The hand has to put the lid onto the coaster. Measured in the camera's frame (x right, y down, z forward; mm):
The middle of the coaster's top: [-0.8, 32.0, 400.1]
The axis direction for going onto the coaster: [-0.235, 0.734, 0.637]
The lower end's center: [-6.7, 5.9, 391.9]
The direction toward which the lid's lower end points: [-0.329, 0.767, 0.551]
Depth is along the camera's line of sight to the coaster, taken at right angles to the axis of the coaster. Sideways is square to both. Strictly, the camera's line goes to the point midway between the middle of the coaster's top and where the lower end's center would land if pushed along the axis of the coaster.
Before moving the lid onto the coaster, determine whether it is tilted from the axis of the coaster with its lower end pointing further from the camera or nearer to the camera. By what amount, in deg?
nearer, 6°

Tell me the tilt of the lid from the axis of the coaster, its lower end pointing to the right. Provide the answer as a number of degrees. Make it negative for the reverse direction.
-4

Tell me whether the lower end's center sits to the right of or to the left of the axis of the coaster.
left

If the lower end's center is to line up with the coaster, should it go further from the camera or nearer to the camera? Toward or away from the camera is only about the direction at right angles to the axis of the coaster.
nearer
